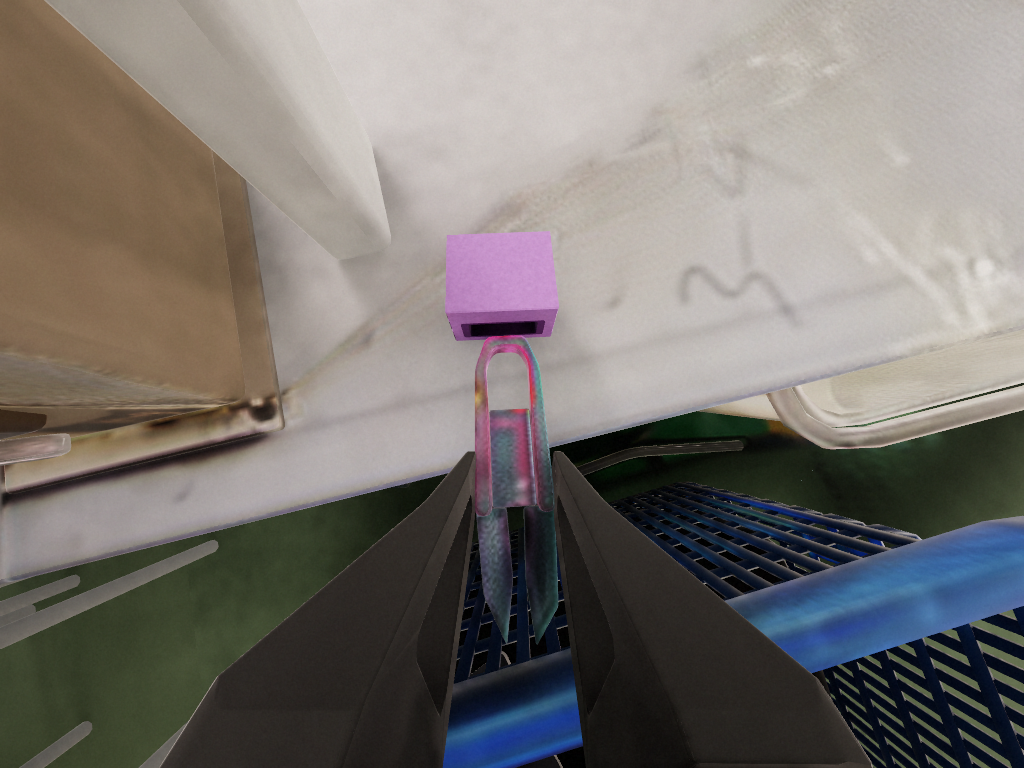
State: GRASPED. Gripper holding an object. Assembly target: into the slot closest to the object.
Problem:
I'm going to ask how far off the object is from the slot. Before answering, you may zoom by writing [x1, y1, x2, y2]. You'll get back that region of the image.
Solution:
[280, 270, 640, 630]
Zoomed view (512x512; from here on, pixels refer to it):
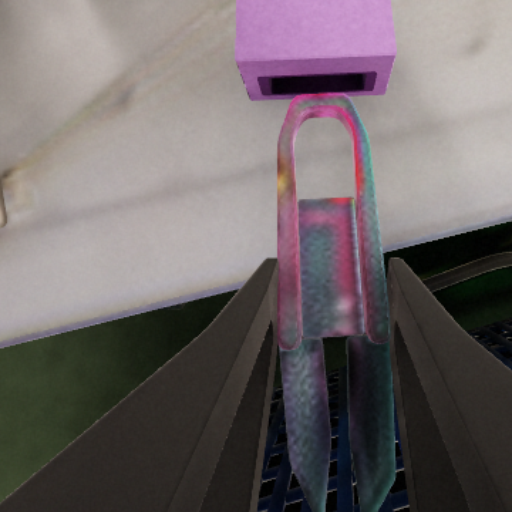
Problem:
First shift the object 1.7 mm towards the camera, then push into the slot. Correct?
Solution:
Yes. It's already straight, so go ahead.
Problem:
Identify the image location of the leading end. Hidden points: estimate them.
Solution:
(320, 98)
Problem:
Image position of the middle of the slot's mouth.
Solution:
(317, 84)
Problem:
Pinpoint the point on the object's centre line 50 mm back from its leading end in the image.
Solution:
(330, 270)
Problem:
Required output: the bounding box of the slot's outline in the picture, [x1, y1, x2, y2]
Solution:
[267, 73, 366, 94]
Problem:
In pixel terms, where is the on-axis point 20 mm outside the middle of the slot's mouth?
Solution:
(320, 147)
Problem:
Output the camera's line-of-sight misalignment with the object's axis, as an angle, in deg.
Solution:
63°
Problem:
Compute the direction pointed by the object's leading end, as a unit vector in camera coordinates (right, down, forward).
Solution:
[-0.06, -0.94, 0.32]
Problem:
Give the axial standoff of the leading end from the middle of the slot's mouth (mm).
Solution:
3.8 mm
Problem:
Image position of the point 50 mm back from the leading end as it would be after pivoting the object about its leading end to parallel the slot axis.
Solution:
(329, 271)
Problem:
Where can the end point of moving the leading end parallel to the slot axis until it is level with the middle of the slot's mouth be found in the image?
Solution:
(320, 86)
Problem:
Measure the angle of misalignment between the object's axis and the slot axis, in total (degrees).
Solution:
0°
